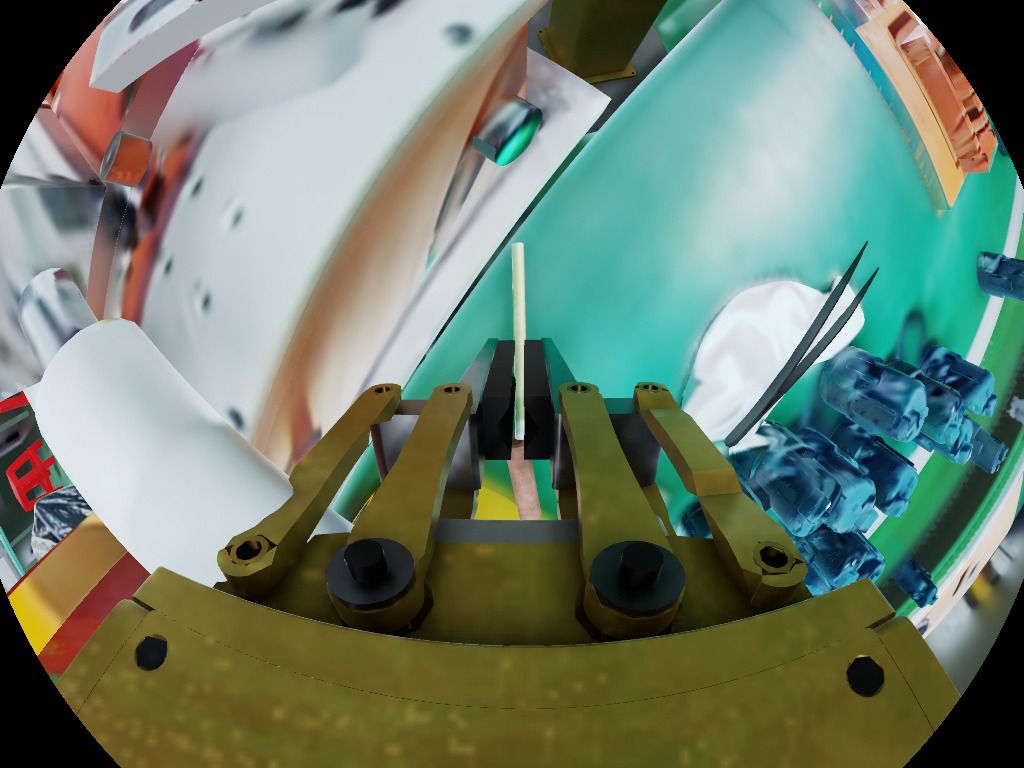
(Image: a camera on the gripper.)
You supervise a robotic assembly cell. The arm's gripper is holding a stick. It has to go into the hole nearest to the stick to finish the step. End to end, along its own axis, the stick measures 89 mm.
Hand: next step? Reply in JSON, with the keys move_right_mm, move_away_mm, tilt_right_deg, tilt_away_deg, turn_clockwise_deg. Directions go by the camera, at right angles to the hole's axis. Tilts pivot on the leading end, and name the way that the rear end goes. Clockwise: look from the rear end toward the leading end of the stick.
{"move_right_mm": -2.8, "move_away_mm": 2.1, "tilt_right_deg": -9, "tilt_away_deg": -6, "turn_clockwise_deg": 0}
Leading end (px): [521, 438]
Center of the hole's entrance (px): [515, 442]
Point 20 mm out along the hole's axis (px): [508, 403]
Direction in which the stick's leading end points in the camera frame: [0.02, 0.98, 0.21]
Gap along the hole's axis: 3 mm
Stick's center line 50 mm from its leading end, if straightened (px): [501, 334]
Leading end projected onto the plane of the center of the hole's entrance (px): [522, 442]
